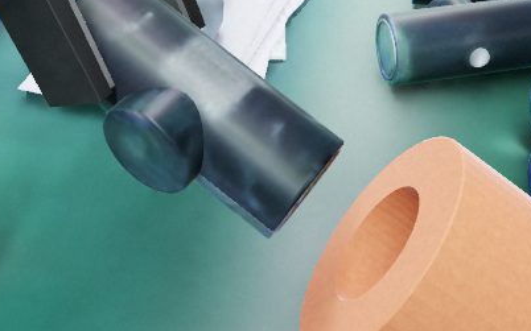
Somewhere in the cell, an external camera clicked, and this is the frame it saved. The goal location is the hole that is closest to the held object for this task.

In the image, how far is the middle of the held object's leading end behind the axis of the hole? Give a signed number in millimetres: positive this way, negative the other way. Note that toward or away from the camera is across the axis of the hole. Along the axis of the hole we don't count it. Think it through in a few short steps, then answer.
Leading end at [308, 191], hole at [376, 241]
Gap along the axis ≈ 36.2 mm
Pushed straight in, it lands at [382, 241]
Its miss has a component of 5.1 px toward the viewer
Scale that way ≈ 0.96 px/mm
Offset = 5.1 / 0.96 = 5.3 mm
Final answer: -5.3
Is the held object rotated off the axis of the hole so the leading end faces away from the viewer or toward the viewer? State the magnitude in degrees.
Toward, 17°
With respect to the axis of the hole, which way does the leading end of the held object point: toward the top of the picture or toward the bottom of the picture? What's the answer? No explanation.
Down
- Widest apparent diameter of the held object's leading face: 124 px
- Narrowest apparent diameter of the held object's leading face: 2 px
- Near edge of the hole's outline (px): [398, 257]
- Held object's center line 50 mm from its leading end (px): [207, 111]
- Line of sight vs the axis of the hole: 68°
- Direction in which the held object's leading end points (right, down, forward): [0.79, 0.61, -0.06]
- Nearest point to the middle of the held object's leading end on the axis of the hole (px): [303, 192]
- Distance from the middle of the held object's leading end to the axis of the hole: 5.5 mm
